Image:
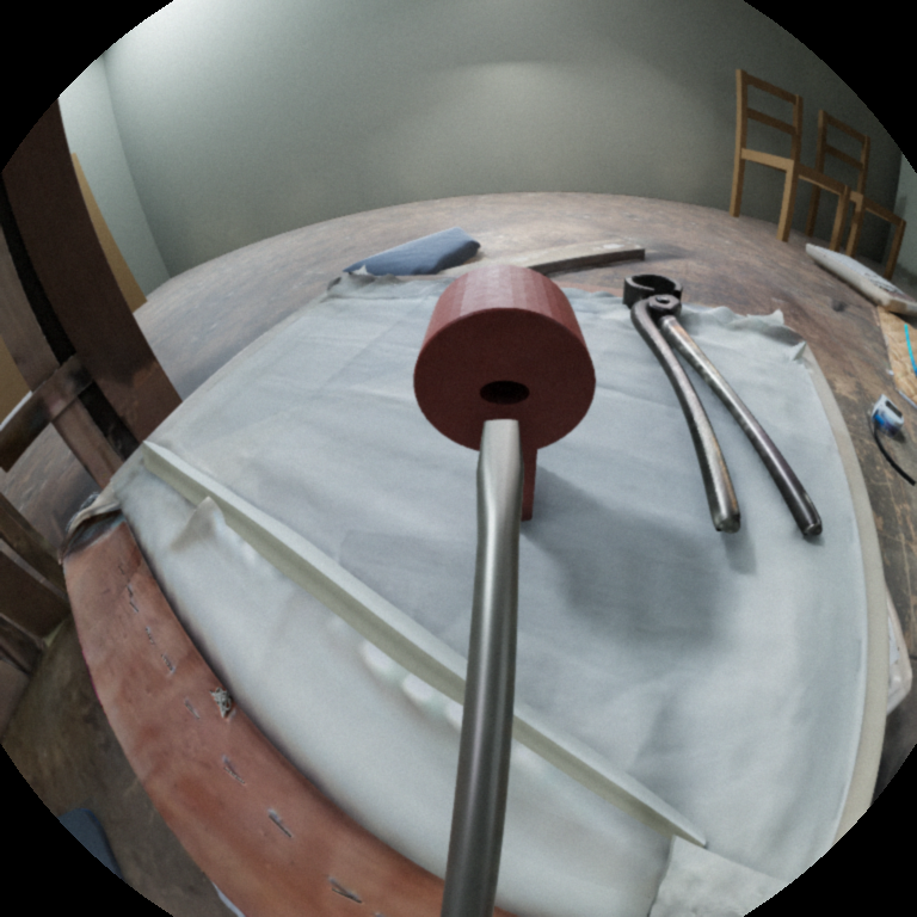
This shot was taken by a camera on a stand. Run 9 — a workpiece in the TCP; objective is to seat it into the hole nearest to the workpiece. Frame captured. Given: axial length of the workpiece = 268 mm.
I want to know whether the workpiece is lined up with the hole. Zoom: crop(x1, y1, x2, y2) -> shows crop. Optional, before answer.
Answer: crop(330, 290, 610, 570)
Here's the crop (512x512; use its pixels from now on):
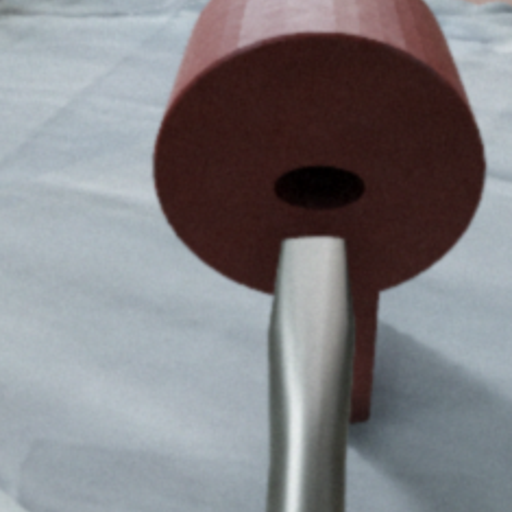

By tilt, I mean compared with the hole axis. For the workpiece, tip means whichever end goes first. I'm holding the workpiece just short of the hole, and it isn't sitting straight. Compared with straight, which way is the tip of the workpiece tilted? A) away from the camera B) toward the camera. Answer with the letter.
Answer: B

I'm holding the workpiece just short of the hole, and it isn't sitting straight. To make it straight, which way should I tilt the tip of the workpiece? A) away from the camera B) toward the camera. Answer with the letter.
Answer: A

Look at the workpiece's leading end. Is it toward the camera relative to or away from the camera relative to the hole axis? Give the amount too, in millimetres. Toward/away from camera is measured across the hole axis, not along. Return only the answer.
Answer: toward, 5.7 mm

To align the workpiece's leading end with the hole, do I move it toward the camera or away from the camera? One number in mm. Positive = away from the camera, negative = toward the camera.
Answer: 5.7

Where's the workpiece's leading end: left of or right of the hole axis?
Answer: left

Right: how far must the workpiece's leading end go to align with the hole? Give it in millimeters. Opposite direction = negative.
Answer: 0.8

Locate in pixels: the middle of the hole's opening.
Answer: (319, 188)

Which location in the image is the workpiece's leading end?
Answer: (313, 240)

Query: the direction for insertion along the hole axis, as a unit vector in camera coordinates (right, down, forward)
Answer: [0.09, -0.74, 0.66]

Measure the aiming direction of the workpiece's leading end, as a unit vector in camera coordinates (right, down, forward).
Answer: [0.09, -0.77, 0.63]

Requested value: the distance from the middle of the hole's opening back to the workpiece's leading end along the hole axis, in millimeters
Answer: 17.8 mm

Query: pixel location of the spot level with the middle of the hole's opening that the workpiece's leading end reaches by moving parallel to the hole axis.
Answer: (313, 156)
